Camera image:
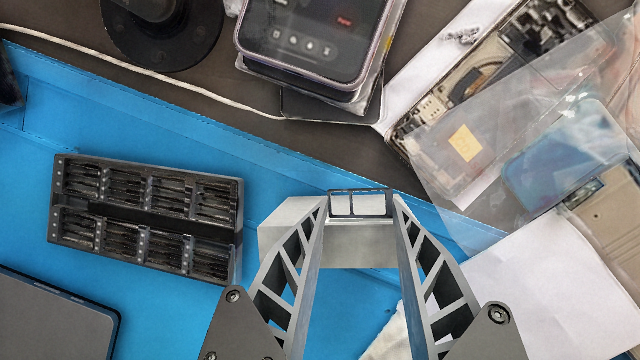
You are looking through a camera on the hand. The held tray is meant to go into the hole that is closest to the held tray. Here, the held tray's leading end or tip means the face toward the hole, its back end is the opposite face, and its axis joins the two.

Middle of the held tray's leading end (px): (361, 219)
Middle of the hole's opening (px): (361, 220)
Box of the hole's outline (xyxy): [327, 217, 396, 222]
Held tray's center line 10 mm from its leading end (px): (360, 197)
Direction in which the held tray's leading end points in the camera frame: [0.02, 0.99, -0.10]
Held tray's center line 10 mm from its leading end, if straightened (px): (360, 198)
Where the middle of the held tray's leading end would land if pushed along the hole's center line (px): (361, 230)
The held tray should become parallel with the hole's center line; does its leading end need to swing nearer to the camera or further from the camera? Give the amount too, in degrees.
Further, 14.2°
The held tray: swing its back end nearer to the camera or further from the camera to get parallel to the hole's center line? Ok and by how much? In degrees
Nearer, 14.2°
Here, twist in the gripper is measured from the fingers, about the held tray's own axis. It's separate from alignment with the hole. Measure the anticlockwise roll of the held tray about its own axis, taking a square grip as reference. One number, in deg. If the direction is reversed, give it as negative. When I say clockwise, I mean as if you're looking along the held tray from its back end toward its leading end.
-1.9
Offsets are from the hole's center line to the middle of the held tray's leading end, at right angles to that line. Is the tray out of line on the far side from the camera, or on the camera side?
On the camera side, 18.1 mm.
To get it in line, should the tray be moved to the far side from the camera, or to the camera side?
To the far side from the camera, 18.1 mm.
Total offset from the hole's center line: 18.1 mm
